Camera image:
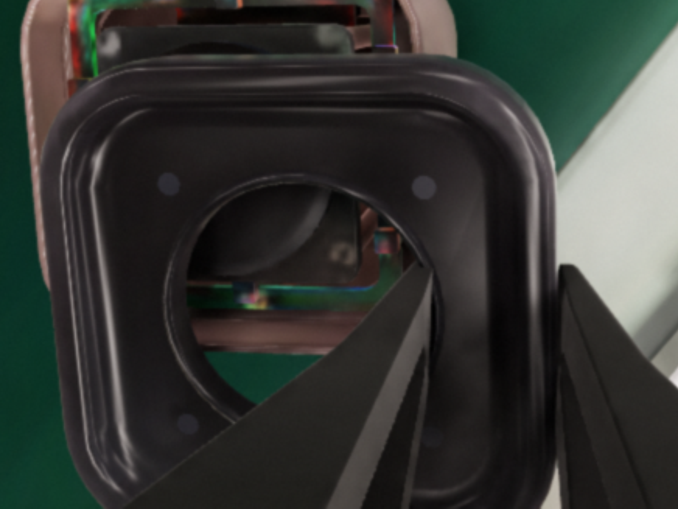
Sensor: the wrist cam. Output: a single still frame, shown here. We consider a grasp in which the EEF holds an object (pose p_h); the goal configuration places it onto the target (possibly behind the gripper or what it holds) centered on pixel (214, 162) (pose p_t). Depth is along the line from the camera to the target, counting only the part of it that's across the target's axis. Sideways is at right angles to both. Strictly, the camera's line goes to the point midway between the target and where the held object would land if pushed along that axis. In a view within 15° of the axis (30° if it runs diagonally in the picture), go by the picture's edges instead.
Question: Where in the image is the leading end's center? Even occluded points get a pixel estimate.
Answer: x=310, y=297

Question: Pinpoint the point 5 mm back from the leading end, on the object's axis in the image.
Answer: x=299, y=312

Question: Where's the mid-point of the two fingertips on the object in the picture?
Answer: x=496, y=286

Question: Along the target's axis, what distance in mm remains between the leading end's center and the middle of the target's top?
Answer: 7.9 mm

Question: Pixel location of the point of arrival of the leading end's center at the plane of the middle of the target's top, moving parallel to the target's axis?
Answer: x=326, y=278

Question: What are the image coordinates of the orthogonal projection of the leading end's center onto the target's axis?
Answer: x=191, y=173

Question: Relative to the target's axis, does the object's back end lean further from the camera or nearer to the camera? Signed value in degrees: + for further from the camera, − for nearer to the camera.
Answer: 1

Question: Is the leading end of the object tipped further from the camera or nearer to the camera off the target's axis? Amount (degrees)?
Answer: 1° nearer

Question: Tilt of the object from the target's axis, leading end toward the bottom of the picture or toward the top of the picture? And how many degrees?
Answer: 1° up

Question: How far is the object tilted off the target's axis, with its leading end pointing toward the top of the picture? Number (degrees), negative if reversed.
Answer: 1

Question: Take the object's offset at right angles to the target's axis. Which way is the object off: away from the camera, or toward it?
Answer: toward

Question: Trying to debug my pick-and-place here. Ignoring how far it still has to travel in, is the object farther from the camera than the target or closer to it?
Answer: Closer
